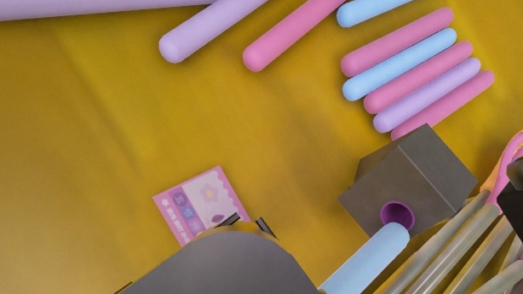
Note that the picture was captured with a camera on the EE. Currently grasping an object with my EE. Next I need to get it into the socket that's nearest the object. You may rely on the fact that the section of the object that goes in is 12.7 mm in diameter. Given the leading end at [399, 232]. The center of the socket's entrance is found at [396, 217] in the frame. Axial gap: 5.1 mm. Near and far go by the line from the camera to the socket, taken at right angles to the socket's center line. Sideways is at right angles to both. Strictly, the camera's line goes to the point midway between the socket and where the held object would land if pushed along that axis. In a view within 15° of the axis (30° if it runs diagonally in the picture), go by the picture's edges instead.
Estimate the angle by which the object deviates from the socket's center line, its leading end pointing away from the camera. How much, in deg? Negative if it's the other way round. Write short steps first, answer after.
If it were straight, the object would be seen about 37° from end-on
It's seen about 54° from end-on
Its tail end leans 54 - 37 = 17° away from the camera, so its leading end points towards the camera
=> -17

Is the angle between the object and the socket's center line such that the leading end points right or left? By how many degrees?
Right, 3 deg

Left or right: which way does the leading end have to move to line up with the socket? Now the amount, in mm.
Left, 4.9 mm
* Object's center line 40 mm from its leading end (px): [339, 290]
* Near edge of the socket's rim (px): [405, 206]
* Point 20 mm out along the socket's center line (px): [377, 238]
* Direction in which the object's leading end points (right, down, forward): [0.72, -0.57, 0.40]
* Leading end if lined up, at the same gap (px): [392, 222]
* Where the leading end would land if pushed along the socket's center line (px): [403, 226]
